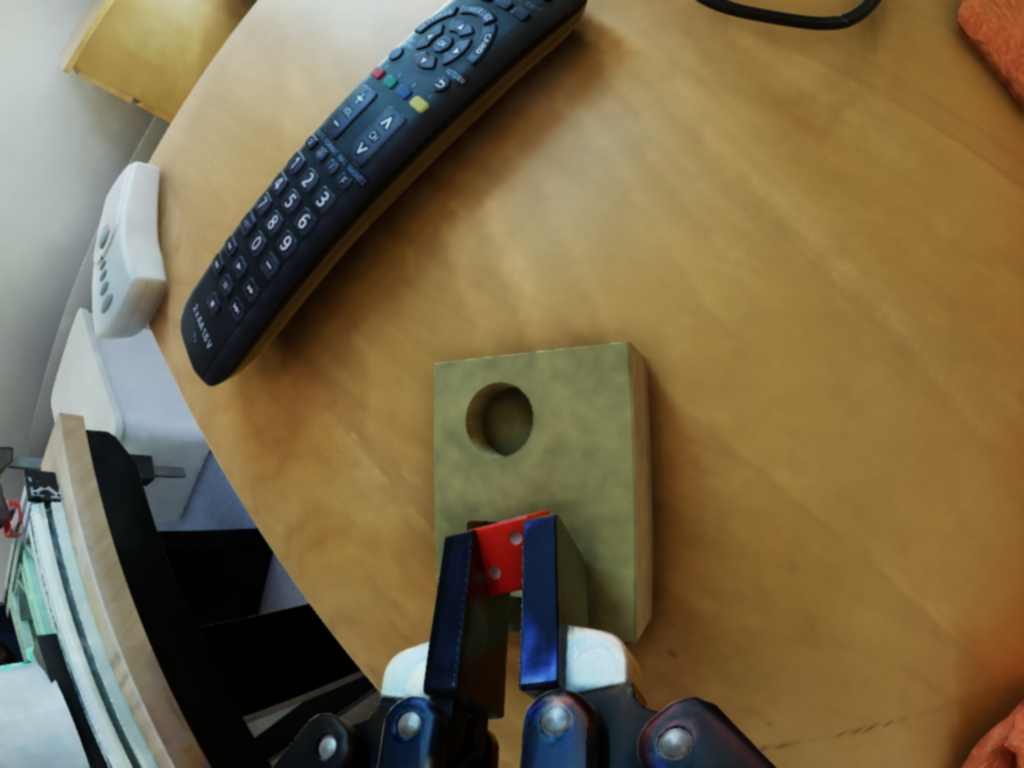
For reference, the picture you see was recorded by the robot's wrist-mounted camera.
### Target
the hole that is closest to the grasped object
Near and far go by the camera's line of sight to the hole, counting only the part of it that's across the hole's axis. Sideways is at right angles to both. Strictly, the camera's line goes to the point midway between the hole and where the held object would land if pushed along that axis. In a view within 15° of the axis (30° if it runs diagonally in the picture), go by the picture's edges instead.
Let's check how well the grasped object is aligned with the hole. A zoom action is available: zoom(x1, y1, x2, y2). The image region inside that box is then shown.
zoom(430, 380, 670, 620)
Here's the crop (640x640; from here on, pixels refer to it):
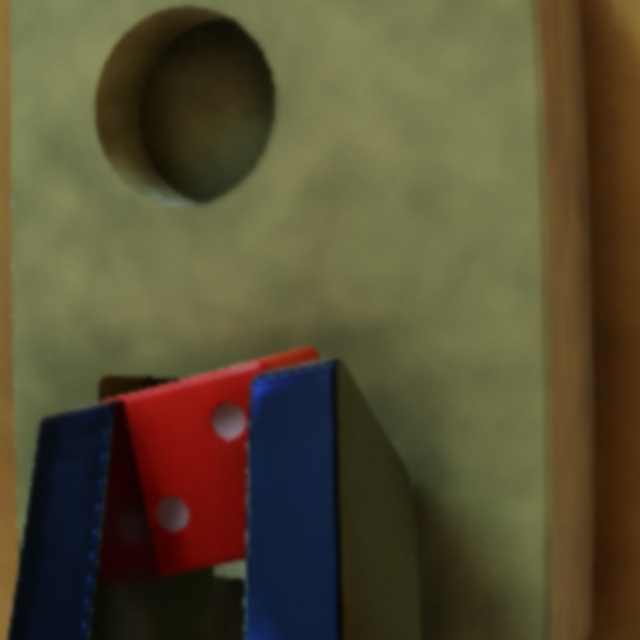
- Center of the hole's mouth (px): (188, 477)
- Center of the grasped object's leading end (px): (261, 446)
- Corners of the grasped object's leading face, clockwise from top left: (162, 384), (318, 343), (364, 508), (206, 544)
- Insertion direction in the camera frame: [0.41, 0.14, 0.90]
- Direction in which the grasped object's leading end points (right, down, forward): [0.34, 0.15, 0.93]
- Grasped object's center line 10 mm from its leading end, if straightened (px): (215, 464)
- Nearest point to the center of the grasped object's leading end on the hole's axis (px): (179, 481)

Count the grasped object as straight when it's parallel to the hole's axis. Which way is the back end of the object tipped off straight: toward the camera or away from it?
The back end is tipped toward the camera.

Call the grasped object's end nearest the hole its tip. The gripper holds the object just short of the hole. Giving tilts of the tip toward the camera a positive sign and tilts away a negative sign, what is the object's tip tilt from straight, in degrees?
-4°

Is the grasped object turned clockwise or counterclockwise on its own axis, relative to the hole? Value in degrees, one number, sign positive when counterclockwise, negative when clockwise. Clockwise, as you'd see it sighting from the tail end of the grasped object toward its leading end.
15

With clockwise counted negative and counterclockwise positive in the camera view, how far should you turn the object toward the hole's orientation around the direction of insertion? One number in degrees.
-15°

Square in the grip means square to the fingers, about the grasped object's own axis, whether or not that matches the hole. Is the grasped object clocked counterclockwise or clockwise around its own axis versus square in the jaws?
Counterclockwise

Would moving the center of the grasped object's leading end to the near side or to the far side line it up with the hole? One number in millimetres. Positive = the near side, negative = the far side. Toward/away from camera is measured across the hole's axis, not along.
-9
